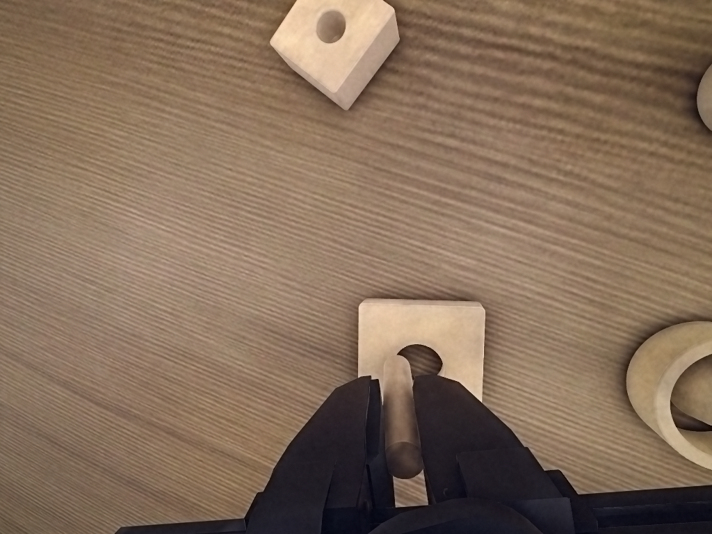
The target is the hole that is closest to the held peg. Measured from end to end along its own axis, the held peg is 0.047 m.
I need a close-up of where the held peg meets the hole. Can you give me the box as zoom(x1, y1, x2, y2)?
zoom(330, 330, 480, 480)
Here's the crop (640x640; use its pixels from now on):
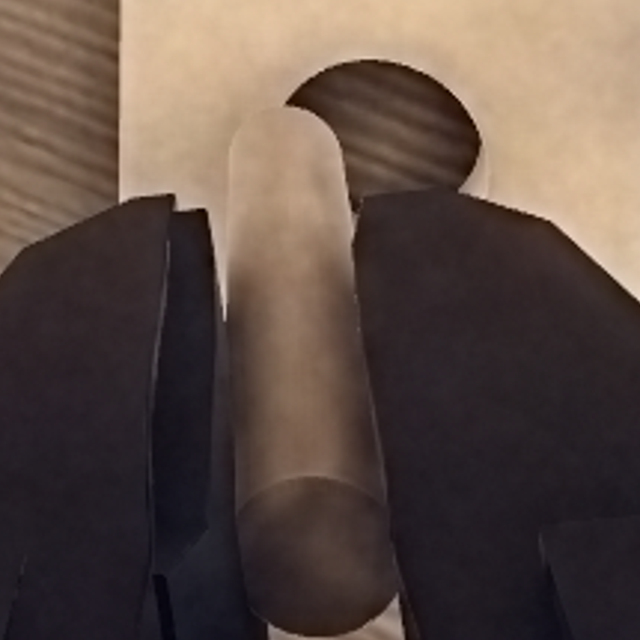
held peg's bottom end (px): (284, 155)
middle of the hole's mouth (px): (375, 166)
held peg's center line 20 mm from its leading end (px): (294, 284)
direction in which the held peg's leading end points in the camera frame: [0.09, -0.14, 0.99]
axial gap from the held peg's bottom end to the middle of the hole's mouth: 4 mm
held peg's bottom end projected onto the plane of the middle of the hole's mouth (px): (289, 136)
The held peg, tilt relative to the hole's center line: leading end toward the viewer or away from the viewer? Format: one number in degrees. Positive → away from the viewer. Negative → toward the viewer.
-1.0
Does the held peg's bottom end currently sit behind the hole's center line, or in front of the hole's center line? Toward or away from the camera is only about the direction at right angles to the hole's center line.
in front
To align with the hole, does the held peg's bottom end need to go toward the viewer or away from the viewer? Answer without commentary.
away
